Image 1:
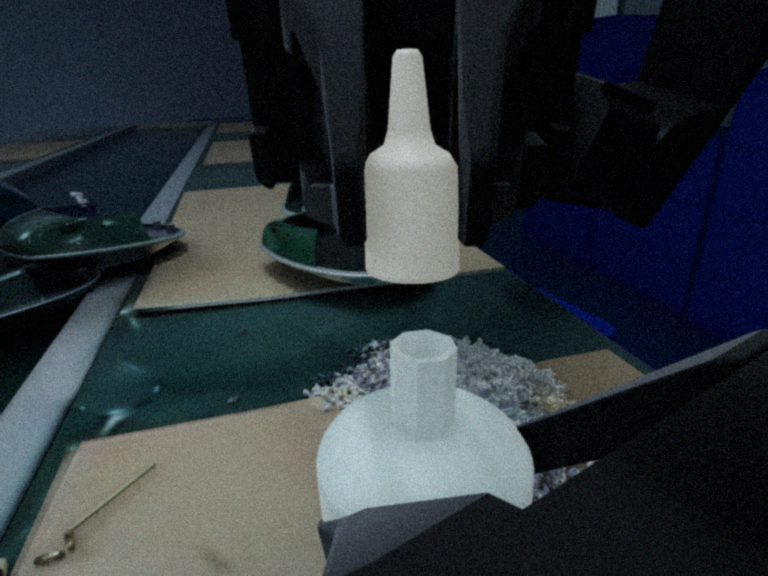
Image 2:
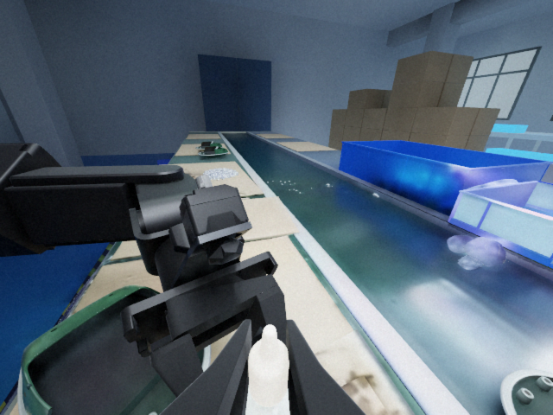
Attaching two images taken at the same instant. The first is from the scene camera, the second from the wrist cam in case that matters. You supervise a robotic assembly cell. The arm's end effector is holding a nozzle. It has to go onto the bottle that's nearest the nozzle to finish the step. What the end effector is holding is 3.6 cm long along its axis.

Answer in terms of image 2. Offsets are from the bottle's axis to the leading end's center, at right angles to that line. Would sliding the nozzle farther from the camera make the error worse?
No
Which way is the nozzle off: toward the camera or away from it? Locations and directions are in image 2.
Toward the camera, 1.7 mm.
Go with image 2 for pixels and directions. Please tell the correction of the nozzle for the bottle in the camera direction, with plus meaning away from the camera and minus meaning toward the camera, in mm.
+1.7 mm
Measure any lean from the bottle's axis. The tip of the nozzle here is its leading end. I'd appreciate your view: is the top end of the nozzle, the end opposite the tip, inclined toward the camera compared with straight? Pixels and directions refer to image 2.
Yes
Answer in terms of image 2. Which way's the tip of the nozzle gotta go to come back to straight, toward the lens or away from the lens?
Toward
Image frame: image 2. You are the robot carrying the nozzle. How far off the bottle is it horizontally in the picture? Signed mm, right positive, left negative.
+1.8 mm
